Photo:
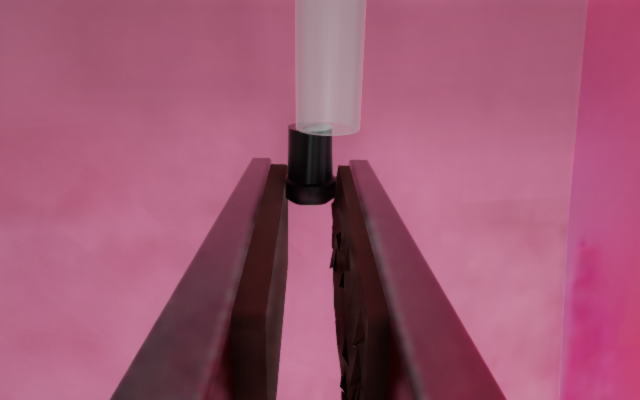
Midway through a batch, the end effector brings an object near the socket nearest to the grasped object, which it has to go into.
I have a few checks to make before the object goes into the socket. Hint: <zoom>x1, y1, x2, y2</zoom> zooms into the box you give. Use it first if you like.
<zoom>240, 100, 390, 250</zoom>
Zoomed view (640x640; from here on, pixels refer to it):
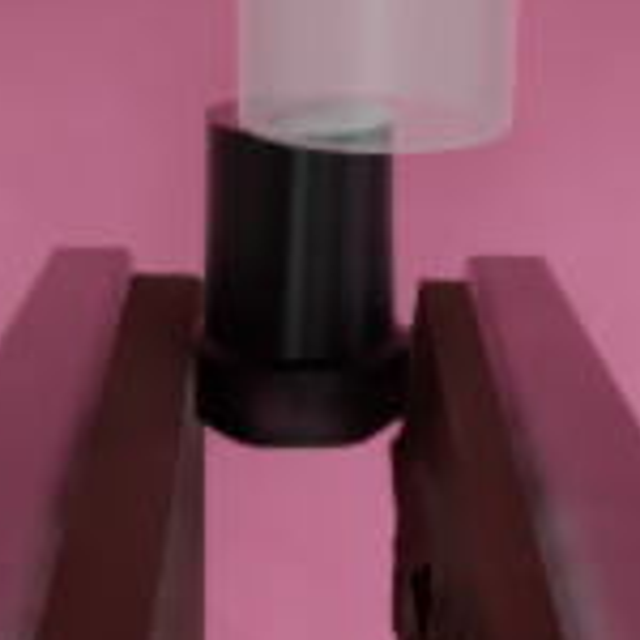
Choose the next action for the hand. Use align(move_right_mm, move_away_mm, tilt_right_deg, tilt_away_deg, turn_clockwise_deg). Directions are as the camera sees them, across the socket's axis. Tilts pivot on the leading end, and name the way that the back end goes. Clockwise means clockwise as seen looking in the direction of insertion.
align(2.7, -2.8, 0, 0, 0)
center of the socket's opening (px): [374, 121]
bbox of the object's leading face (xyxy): [202, 94, 396, 135]
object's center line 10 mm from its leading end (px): [299, 371]
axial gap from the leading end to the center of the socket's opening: 0.4 mm
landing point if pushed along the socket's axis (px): [299, 103]
